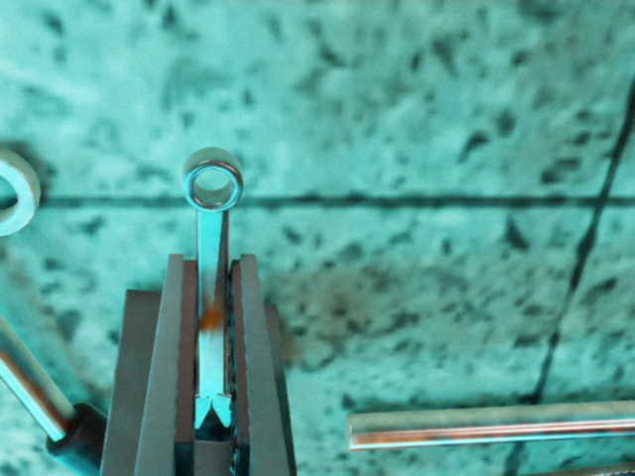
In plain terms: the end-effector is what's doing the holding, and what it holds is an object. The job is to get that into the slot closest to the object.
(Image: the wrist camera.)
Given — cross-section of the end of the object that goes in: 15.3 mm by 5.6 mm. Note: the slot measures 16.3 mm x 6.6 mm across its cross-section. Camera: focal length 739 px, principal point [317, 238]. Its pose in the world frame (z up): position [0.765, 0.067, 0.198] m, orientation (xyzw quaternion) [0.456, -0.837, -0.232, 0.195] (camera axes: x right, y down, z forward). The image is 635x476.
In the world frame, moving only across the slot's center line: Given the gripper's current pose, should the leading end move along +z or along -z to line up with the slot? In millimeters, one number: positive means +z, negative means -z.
-1.6
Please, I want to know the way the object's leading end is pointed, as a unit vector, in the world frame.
[-0.81, 0.58, 0.03]
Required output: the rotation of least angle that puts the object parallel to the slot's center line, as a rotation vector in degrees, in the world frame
[-1, -1, -9]
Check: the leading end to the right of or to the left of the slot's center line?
left
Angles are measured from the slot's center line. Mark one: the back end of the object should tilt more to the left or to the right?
right
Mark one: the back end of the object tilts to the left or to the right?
left
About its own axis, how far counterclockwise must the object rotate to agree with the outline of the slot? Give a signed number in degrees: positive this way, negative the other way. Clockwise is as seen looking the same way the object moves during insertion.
-1
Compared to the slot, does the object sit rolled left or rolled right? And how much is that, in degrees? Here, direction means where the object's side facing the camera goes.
1 degree right
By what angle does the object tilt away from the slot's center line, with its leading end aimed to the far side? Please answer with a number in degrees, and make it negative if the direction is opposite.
0
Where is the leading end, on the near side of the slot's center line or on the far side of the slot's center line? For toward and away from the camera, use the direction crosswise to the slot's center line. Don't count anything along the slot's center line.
near side
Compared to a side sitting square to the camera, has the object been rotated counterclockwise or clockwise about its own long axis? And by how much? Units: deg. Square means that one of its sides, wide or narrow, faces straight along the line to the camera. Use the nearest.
2 degrees counterclockwise
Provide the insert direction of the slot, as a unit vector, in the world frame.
[-0.72, 0.69, 0.00]
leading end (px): [211, 422]
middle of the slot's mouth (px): [222, 432]
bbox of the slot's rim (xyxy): [192, 422, 252, 442]
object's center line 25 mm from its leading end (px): [211, 351]
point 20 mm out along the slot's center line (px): [234, 380]
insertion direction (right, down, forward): [-0.23, 0.81, 0.53]
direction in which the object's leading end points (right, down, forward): [-0.08, 0.84, 0.54]
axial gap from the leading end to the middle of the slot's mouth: 5.4 mm
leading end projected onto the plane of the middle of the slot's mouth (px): [208, 436]
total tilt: 9 degrees
